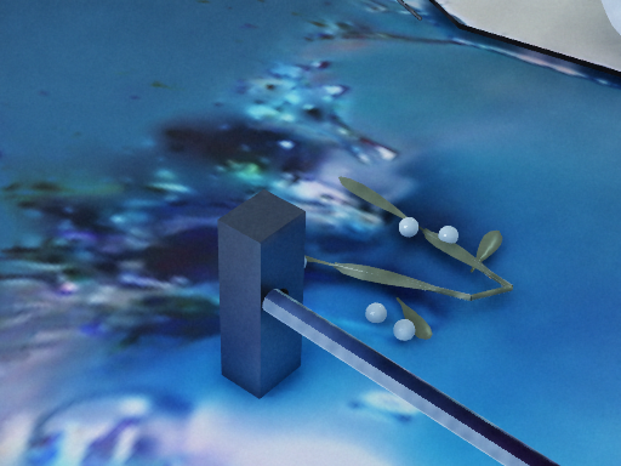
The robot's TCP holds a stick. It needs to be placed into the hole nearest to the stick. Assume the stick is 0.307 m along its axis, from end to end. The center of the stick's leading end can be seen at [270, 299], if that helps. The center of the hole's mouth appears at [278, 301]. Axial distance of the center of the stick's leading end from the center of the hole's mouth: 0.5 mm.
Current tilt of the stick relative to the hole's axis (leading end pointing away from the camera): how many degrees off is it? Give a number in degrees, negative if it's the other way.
-1.5

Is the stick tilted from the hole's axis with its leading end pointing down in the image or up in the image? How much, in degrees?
1.8 degrees up

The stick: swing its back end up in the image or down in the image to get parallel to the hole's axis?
Up

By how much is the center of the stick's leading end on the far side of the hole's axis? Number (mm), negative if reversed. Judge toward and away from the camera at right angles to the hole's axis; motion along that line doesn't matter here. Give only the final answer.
-8

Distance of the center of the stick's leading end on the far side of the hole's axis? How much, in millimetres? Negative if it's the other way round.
-8

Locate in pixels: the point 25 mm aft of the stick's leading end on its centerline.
[316, 328]

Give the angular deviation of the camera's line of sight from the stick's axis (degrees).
61.9

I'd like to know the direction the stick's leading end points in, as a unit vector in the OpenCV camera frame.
[-0.76, -0.44, 0.47]

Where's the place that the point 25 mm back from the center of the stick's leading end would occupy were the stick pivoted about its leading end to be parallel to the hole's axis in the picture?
[317, 326]

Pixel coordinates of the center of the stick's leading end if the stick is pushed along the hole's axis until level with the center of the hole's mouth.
[269, 298]
